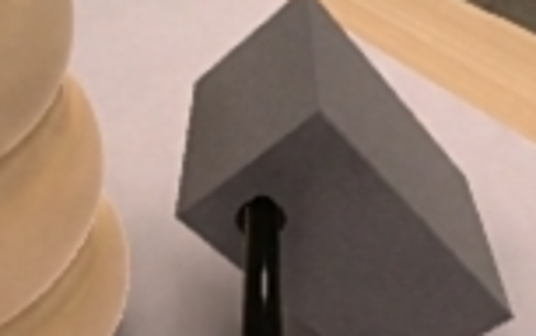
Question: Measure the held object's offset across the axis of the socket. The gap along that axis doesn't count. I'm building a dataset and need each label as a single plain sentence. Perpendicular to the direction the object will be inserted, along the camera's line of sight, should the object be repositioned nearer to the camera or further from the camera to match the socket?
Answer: It should be repositioned further from the camera.

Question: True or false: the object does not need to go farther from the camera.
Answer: False

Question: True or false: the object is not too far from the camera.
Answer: True
